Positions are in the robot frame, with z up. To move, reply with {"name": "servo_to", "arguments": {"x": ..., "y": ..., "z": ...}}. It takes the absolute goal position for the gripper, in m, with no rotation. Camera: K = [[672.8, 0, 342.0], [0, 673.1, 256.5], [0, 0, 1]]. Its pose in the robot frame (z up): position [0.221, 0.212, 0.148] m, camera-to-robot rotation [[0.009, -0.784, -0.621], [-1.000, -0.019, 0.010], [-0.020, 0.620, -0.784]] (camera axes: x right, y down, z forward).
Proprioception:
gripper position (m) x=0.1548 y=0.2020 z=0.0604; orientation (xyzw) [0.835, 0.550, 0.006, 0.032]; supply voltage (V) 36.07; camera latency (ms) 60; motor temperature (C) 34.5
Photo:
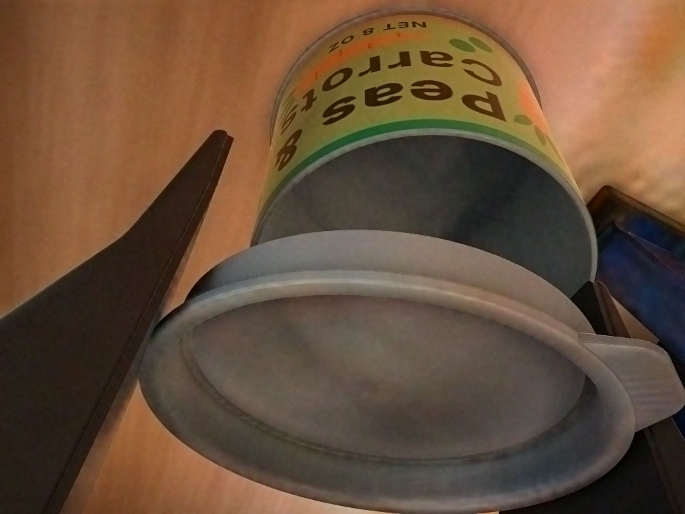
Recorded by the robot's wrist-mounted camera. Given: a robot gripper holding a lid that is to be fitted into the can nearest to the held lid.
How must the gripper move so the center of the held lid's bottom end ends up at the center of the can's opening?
{"name": "servo_to", "arguments": {"x": 0.1473, "y": 0.1941, "z": 0.0334}}
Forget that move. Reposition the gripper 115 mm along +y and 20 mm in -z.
{"name": "servo_to", "arguments": {"x": 0.1548, "y": 0.3170, "z": 0.0404}}
